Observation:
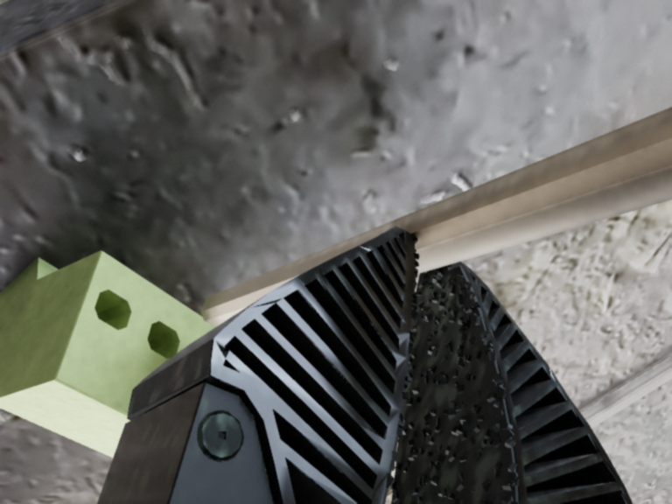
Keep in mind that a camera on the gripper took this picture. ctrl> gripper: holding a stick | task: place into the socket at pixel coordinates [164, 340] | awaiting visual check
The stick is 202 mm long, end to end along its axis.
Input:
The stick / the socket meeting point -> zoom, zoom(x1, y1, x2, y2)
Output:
zoom(110, 200, 330, 420)
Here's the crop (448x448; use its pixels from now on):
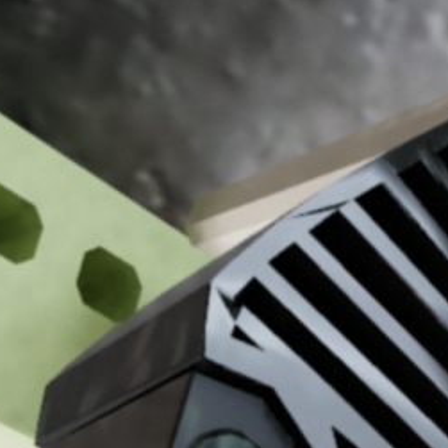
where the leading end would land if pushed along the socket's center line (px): (133, 258)
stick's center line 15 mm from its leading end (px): (262, 213)
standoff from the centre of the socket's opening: 18 mm
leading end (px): (222, 227)
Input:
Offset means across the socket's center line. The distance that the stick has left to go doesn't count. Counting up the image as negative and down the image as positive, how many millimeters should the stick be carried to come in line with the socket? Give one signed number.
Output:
+3 mm
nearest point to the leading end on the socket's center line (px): (199, 255)
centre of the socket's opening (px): (109, 285)
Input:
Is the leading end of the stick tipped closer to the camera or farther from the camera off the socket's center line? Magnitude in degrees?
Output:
25.9 degrees farther
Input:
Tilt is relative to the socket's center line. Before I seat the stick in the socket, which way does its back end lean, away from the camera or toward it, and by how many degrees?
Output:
Toward the camera, by 25.9 degrees.
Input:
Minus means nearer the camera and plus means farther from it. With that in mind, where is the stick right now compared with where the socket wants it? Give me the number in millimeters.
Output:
+6 mm
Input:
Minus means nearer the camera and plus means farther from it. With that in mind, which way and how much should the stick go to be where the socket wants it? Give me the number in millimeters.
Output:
-6 mm
